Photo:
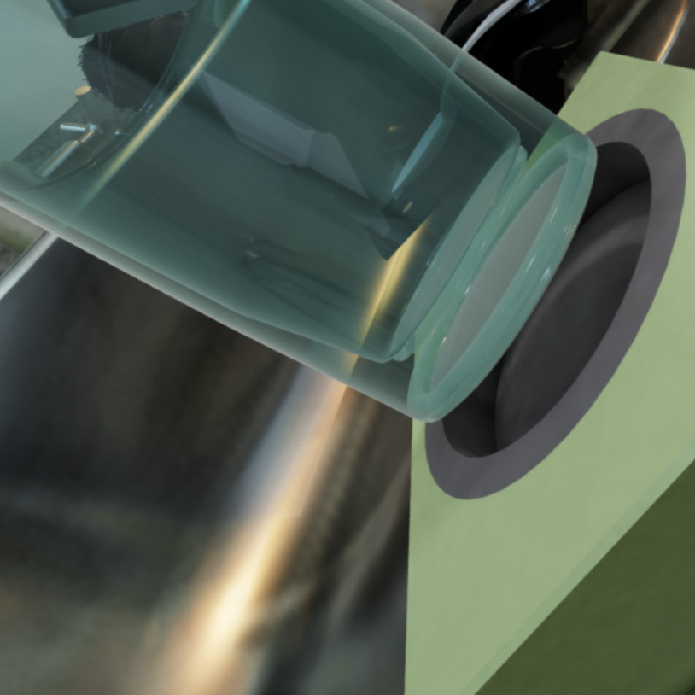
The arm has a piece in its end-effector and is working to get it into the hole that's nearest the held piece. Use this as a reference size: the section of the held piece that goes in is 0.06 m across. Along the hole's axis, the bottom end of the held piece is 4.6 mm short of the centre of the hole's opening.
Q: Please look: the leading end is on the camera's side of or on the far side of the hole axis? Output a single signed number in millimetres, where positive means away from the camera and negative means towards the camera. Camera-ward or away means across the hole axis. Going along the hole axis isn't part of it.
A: 0
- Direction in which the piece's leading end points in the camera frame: [0.86, 0.51, -0.08]
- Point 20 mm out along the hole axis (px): (433, 238)
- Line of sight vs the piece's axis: 79°
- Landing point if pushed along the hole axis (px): (527, 293)
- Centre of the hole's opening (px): (529, 291)
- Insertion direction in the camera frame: [0.88, 0.48, 0.05]
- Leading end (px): (505, 281)
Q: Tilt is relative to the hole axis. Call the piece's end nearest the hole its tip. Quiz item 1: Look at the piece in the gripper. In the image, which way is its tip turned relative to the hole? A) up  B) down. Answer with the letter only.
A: B
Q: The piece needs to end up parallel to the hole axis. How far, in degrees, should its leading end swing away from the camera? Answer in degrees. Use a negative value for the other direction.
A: 7
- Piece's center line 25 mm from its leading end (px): (387, 211)
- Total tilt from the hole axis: 8°
